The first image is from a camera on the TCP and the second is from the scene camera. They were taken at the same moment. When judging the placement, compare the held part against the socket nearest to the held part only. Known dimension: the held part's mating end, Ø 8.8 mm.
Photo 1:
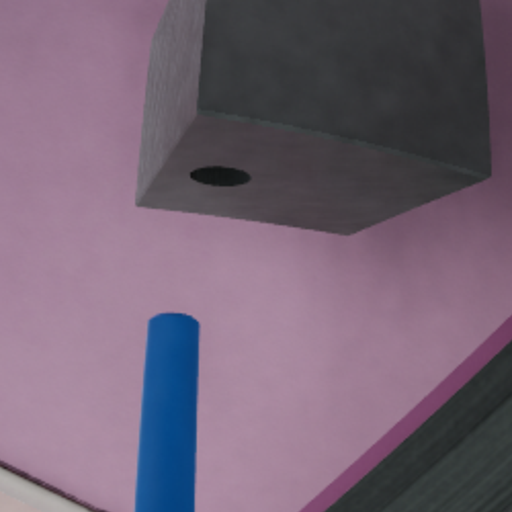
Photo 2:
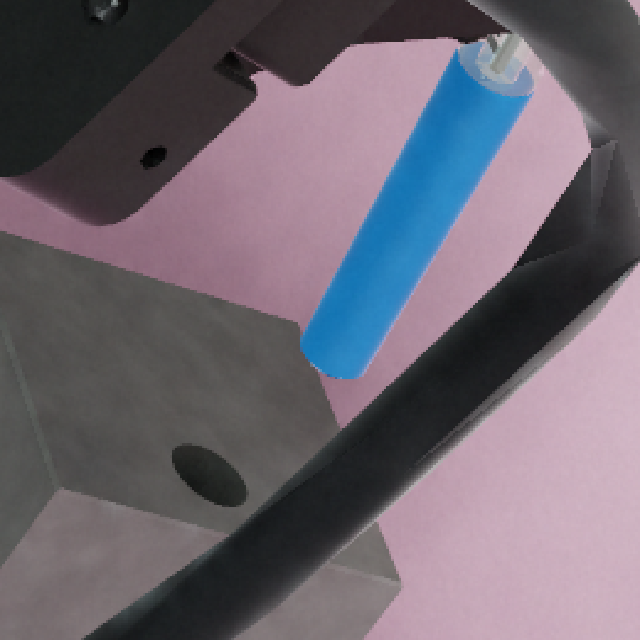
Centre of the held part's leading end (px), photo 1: (174, 317)
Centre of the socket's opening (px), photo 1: (220, 176)
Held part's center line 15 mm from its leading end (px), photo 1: (168, 418)
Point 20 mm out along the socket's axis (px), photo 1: (212, 300)
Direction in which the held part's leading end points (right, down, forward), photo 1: [0.04, -0.99, 0.10]
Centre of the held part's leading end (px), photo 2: (330, 359)
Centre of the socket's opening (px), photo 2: (209, 475)
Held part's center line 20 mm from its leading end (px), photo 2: (409, 221)
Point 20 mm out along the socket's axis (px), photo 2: (305, 345)
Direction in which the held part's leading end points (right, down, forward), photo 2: [-0.42, 0.73, 0.54]
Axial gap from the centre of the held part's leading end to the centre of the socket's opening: 23 mm
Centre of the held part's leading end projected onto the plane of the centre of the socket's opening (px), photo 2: (217, 511)
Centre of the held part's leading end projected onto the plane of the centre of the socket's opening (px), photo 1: (184, 169)
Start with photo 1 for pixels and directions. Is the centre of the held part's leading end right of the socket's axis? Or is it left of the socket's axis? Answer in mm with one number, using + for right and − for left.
-6
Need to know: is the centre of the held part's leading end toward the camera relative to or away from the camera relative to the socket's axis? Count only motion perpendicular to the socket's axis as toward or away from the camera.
Toward
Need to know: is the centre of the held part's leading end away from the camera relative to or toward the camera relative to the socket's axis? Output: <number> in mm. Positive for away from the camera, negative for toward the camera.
-2
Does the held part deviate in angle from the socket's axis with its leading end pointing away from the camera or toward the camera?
Away
